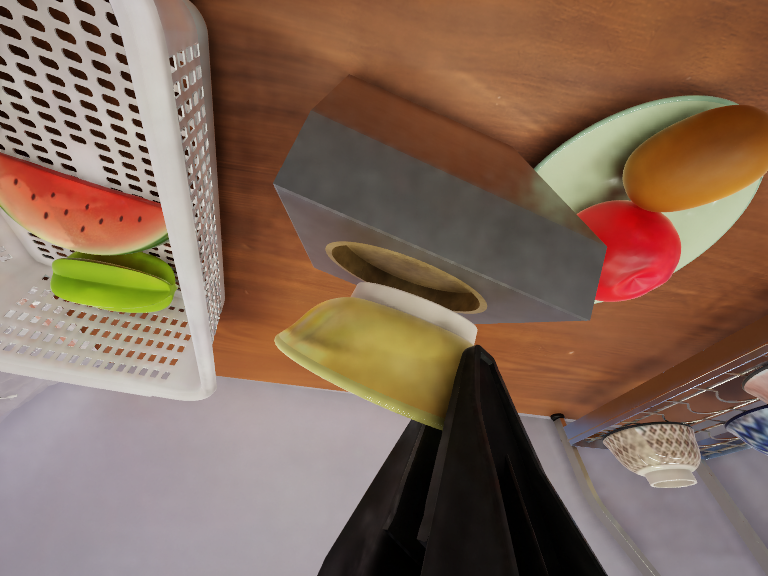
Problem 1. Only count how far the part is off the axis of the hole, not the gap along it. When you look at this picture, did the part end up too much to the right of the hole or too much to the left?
right
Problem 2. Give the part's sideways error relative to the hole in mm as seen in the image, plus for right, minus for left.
+11.5 mm
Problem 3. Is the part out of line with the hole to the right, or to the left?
right
